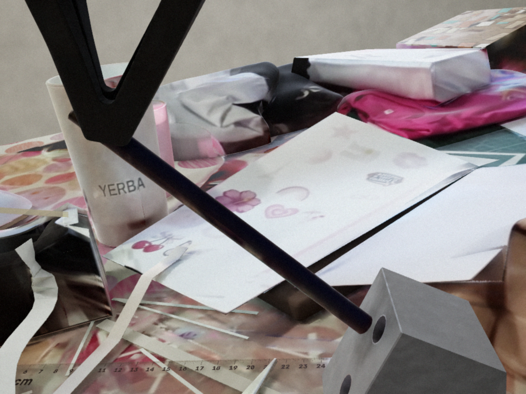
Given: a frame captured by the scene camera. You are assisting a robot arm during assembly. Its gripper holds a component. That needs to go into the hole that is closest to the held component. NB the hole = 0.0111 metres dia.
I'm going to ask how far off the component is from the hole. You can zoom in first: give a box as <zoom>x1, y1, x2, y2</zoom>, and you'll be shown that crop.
<zoom>260, 240, 400, 380</zoom>
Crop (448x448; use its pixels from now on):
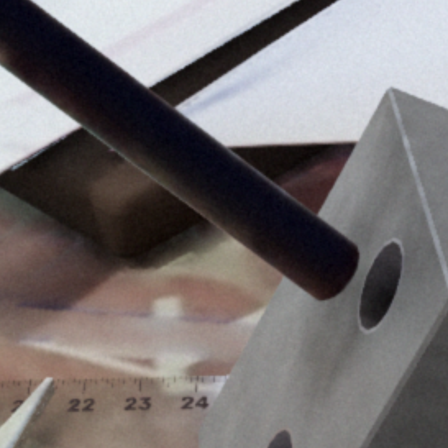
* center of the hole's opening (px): (380, 285)
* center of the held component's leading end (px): (338, 273)
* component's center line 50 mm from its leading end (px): (24, 39)
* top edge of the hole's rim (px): (395, 242)
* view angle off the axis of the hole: 69 deg
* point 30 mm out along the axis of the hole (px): (153, 199)
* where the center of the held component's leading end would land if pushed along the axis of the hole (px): (371, 286)
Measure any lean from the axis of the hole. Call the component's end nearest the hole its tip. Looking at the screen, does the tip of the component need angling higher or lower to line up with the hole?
Higher
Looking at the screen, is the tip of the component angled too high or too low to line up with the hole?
Too low
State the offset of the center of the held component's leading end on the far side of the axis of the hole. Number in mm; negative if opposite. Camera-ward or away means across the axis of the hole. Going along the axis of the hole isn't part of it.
+3
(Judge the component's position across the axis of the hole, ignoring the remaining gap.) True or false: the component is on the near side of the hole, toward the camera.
False
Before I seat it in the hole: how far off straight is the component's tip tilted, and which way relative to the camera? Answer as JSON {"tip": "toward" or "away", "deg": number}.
{"tip": "away", "deg": 10}
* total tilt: 17 deg
